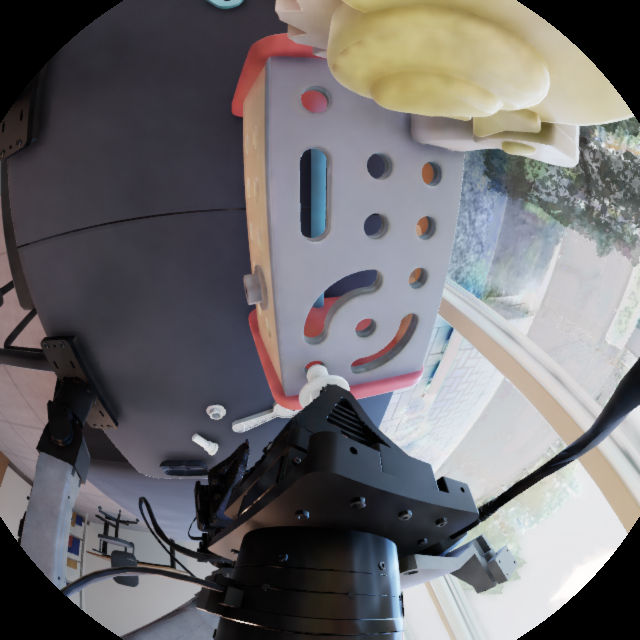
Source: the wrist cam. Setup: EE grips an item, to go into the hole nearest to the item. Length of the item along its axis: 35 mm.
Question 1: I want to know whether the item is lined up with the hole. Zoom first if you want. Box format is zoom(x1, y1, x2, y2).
zoom(260, 330, 360, 430)
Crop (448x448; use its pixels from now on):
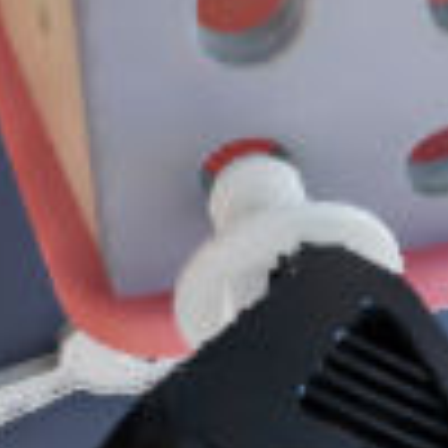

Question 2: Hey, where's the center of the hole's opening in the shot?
[245, 175]

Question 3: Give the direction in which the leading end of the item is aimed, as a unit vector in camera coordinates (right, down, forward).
[-0.24, -0.51, 0.83]

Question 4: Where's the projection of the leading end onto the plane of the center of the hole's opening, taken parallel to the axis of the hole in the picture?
[250, 182]

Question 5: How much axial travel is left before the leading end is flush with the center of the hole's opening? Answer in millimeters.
0.6 mm

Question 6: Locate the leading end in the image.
[251, 184]

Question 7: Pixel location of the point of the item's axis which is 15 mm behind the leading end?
[273, 249]

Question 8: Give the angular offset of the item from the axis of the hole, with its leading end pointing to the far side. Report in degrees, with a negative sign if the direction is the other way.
1
